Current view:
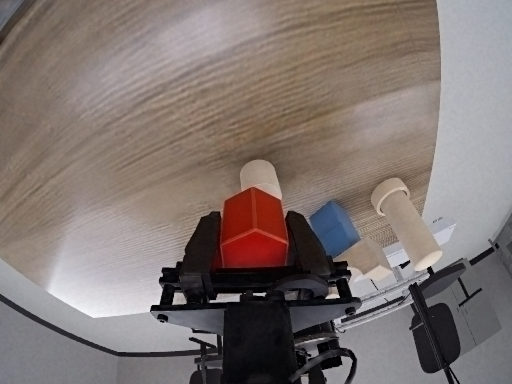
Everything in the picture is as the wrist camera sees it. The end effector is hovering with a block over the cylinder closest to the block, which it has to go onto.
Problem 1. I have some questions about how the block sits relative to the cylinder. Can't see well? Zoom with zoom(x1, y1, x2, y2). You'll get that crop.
zoom(180, 160, 320, 300)
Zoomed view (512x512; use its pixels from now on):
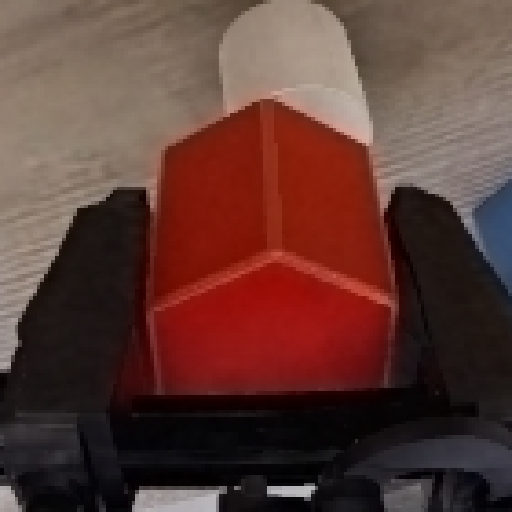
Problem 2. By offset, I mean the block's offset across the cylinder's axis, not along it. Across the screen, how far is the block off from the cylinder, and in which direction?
8 mm to the left
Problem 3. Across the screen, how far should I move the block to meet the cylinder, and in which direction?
8 mm to the right
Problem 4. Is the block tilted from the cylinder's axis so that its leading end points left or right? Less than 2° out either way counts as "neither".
right
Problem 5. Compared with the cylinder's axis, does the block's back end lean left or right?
left
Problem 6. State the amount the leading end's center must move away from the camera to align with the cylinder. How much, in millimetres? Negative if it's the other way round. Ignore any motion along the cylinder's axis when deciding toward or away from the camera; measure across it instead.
-1
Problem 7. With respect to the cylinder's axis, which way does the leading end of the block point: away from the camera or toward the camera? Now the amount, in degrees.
away, 7°
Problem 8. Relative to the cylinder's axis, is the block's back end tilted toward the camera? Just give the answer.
yes
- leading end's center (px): [266, 191]
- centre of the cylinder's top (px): [302, 143]
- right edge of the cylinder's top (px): [374, 130]
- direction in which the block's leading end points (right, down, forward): [-0.04, -0.58, 0.81]
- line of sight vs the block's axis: 40°
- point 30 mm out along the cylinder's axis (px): [325, 262]
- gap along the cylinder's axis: 11 mm
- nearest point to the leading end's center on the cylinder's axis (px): [310, 181]
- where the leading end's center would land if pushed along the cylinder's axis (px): [260, 153]
